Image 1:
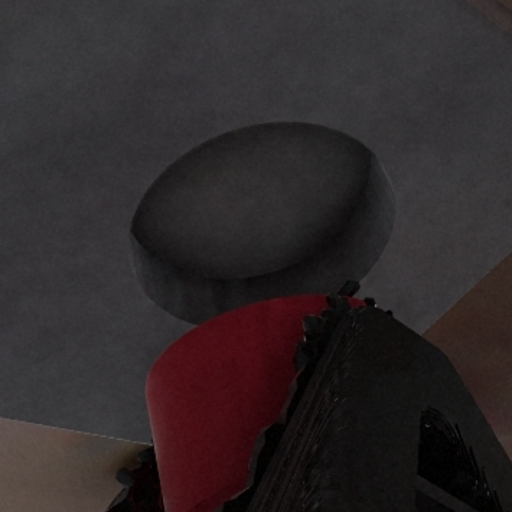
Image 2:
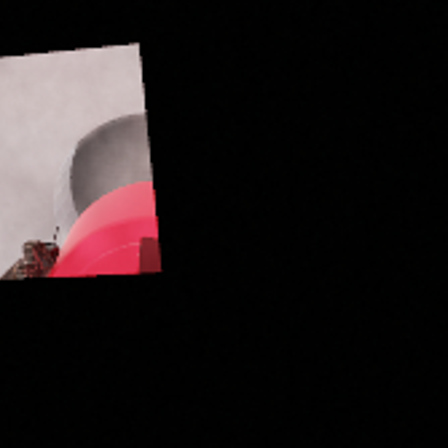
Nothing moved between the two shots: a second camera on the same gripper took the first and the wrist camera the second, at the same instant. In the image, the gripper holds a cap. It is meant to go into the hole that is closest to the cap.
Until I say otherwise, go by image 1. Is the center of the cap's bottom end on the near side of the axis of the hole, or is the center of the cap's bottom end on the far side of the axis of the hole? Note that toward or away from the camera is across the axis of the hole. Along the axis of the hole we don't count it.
Far side

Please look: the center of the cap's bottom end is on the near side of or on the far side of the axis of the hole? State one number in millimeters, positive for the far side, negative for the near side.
+1

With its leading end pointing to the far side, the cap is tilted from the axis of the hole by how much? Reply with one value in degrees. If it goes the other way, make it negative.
-9.6

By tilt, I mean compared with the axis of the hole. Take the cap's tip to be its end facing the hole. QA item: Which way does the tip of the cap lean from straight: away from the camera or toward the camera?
The tip leans 9.6° toward the camera.
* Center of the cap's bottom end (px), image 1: [273, 366]
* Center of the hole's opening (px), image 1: [265, 239]
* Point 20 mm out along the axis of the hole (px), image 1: [301, 347]
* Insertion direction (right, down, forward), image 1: [-0.24, -0.75, 0.62]
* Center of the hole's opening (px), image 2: [159, 216]
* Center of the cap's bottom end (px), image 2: [163, 281]
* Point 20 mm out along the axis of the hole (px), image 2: [137, 270]
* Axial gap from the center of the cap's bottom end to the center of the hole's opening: 20 mm
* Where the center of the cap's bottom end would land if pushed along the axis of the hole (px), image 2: [183, 223]
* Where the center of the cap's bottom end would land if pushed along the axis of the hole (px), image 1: [240, 254]

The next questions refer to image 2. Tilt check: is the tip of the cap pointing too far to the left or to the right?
left

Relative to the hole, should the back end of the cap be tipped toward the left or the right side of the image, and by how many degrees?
Toward the left side, 3.9 degrees
